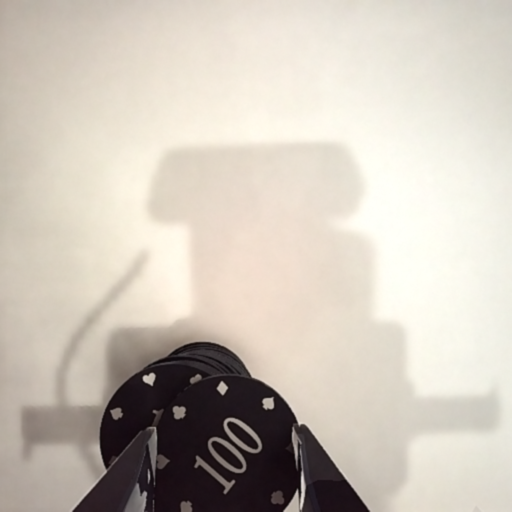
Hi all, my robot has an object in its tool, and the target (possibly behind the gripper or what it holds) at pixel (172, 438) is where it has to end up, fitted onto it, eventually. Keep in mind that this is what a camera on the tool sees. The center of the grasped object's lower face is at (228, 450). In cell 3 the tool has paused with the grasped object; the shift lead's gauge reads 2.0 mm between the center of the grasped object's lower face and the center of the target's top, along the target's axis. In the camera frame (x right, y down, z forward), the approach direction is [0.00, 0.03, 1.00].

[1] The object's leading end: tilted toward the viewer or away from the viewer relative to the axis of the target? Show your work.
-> If it were straight, the object would be seen about 25° from end-on
It's seen about 20° from end-on
Its tail end leans 25 - 20 = 5° toward the viewer, so its leading end points away from the viewer
So: away
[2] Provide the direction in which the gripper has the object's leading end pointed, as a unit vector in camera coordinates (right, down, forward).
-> [-0.01, 0.11, 0.99]
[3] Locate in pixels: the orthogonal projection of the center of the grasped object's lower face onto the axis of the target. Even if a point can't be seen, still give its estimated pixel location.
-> (170, 441)
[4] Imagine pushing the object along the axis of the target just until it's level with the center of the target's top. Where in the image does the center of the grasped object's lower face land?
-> (229, 446)
